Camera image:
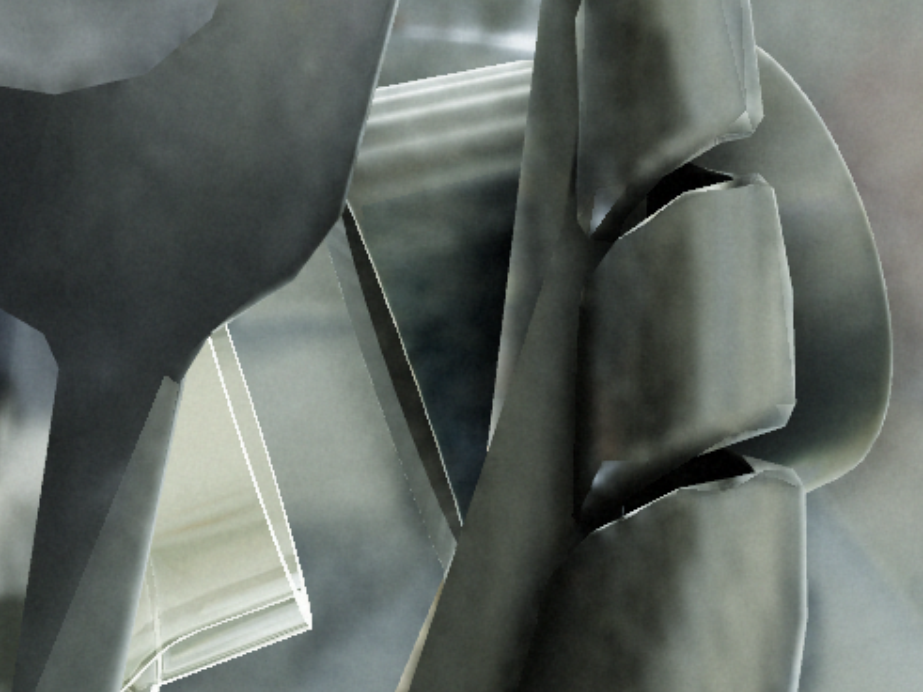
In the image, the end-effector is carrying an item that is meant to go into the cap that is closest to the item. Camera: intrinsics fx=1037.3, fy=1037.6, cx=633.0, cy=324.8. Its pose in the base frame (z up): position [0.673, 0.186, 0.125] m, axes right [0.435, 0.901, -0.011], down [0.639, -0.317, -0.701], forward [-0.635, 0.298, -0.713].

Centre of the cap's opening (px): [390, 383]
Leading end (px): [245, 409]
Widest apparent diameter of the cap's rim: 500 px
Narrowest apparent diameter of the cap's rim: 37 px
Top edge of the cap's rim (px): [308, 149]
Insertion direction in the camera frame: [0.90, -0.32, 0.30]
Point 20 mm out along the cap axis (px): [122, 475]
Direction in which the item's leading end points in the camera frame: [0.91, -0.28, 0.31]
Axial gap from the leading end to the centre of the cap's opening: 10.5 mm
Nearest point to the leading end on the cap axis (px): [254, 430]
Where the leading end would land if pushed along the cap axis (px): [385, 362]
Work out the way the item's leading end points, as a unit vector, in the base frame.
[0.02, 1.00, -0.03]
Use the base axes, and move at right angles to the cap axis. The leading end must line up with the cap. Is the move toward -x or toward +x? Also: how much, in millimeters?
-x, 0.2 mm
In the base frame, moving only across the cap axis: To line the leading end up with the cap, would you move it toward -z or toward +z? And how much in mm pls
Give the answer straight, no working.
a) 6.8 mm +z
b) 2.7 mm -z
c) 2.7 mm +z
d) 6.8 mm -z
b
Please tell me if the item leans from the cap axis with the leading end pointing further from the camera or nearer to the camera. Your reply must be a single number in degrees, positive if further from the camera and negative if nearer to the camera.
+1
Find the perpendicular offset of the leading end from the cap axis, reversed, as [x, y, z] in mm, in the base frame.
[-0.2, 0.0, -2.7]
